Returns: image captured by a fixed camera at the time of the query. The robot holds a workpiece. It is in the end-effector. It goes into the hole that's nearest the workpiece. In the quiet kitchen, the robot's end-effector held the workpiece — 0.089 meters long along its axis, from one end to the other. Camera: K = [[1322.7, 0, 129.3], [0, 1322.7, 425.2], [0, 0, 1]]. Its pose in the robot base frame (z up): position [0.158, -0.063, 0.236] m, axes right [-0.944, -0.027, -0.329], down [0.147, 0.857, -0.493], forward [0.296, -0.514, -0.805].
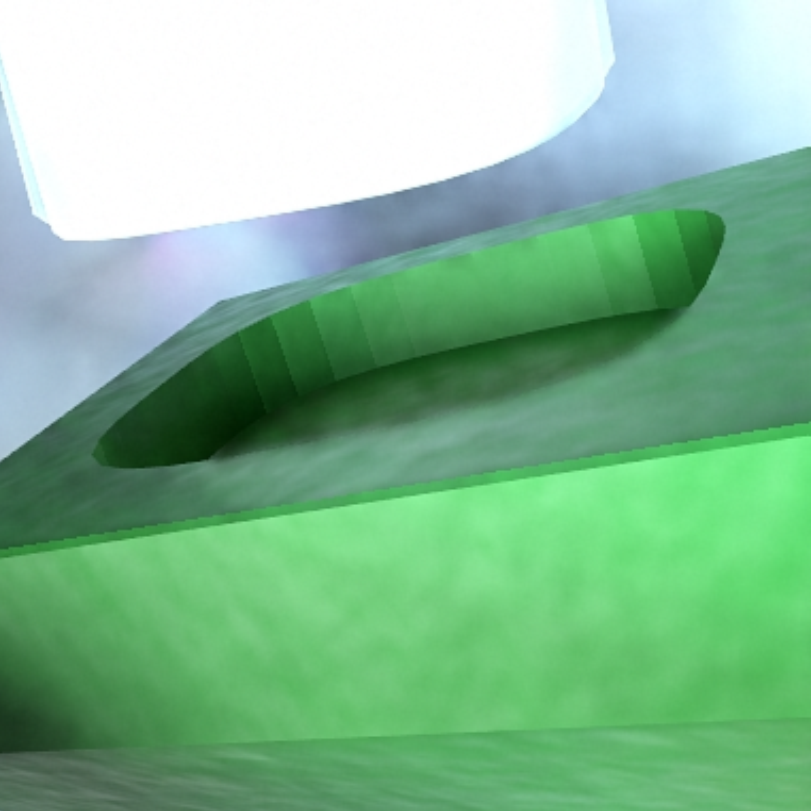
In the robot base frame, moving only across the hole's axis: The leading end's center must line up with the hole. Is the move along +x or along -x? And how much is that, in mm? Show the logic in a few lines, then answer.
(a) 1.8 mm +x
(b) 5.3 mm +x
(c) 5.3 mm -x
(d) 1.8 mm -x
Move right ≈ 2.3 mm, along [-0.98, -0.18, 0.01]
Move farther from the camera ≈ -23.4 mm, along [0.13, -0.74, -0.67]
x: 2.3 × -0.98 + -23.4 × 0.13 = -5.3 mm
Answer: c

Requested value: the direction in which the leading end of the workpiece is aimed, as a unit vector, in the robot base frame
[-0.01, 0.63, -0.78]

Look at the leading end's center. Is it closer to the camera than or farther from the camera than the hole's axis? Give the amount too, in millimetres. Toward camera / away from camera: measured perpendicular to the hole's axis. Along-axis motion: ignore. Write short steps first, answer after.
Leading end at (329, 158), hole at (403, 330)
Gap along the axis ≈ 21.9 mm
Pushed straight in, it lands at (376, 301)
Its miss has a component of 36.1 px farther from the camera
Scale that way ≈ 1.54 px/mm
Offset = 36.1 / 1.54 = 23.4 mm
Answer: farther, 23.4 mm

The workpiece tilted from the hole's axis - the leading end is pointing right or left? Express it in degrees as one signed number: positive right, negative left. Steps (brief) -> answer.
Leading end at (329, 158)
20 mm back along its center line: (300, 17)
If it were straight, that would be at (285, 21)
The difference has a component of 15.6 px right
At about 7.35 px/mm, that's 15.6 / 7.35 = 2.1 mm
Its rear end leans asin(2.1 / 20) = 6° that way, so its leading end points left
Answer: -6

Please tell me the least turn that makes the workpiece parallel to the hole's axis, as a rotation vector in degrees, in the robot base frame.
[2, 5, 4]

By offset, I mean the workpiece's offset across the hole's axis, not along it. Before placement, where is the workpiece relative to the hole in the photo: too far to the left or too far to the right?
It's too far to the left.

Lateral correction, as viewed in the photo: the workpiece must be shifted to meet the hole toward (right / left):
Right

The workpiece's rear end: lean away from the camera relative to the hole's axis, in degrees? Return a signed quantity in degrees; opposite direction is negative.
-3

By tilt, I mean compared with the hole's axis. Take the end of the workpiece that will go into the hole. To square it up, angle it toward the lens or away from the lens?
Toward the lens
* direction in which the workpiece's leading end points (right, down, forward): [0.25, 0.92, 0.30]
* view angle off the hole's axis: 77 deg
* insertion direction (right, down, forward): [0.35, 0.91, 0.23]
